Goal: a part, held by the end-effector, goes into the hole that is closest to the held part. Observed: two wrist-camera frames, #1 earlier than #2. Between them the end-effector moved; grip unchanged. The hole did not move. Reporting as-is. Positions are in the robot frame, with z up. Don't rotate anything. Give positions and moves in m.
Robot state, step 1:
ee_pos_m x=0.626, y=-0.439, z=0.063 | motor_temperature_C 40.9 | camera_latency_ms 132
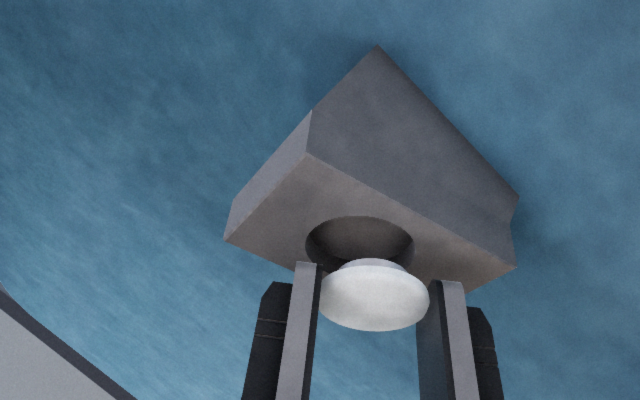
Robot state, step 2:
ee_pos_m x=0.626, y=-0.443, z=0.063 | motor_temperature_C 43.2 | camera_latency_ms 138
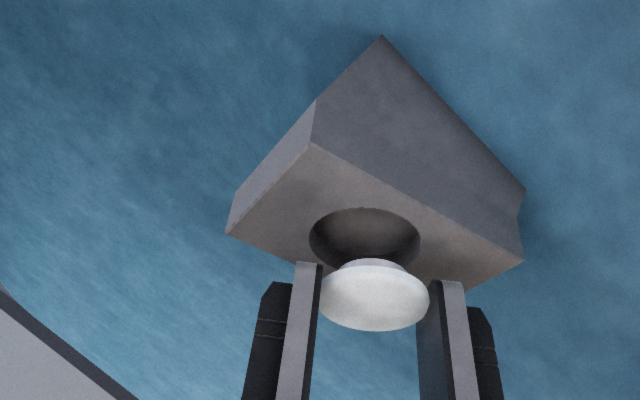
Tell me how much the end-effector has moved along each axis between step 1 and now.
x=0.000, y=-0.004, z=0.000
